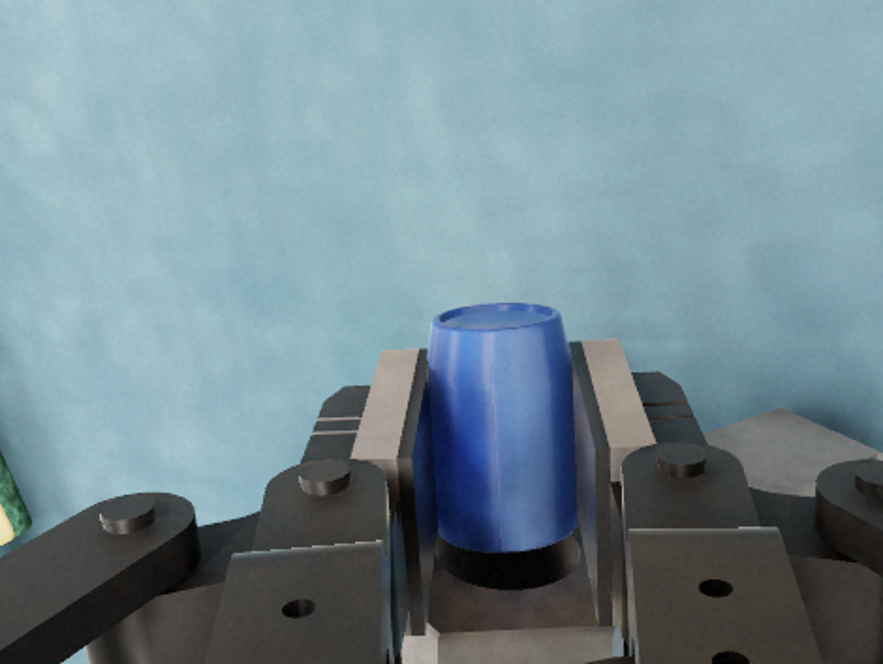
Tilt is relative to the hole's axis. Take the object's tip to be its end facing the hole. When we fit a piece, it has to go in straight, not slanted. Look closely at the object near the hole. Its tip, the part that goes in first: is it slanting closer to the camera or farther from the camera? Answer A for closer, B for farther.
A
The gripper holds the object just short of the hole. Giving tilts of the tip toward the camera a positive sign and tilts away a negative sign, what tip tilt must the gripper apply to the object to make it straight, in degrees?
-8°
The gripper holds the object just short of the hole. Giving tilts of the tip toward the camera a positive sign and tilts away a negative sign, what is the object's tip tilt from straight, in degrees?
+8°
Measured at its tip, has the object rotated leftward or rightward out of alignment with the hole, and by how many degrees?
Rightward, 5°
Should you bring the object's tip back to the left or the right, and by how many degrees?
The left, 5°
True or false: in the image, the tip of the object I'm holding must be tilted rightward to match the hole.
False
